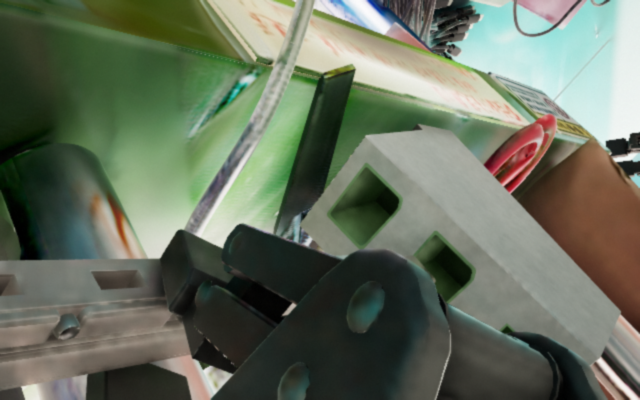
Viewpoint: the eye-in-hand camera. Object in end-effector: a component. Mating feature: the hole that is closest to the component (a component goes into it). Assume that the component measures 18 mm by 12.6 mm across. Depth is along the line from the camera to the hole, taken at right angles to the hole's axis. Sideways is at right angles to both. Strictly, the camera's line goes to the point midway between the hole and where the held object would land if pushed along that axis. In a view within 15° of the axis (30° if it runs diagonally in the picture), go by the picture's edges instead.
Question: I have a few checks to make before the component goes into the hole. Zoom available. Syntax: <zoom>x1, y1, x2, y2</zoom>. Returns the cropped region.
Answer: <zoom>350, 190, 540, 380</zoom>
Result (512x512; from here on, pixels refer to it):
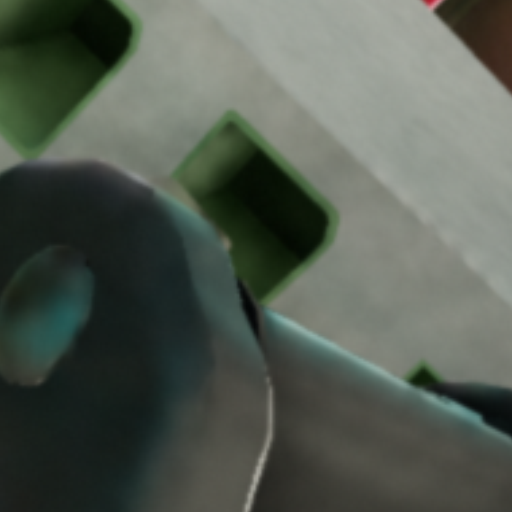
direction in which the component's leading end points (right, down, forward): [0.56, 0.06, 0.83]
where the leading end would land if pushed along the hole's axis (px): (185, 242)

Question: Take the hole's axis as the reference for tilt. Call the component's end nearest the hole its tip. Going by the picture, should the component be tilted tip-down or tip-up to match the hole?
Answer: tip-up
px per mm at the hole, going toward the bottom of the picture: 8.2

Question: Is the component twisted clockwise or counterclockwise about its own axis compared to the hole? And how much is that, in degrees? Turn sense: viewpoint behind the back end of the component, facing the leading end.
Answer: 1° counterclockwise
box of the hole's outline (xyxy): [117, 118, 339, 349]
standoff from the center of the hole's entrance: 8.6 mm
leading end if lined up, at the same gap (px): (197, 252)

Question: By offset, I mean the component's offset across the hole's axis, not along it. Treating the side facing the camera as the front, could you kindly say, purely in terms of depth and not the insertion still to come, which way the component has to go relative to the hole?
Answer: Toward the front

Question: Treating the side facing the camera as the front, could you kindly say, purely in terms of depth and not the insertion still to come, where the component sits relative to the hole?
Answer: Behind it
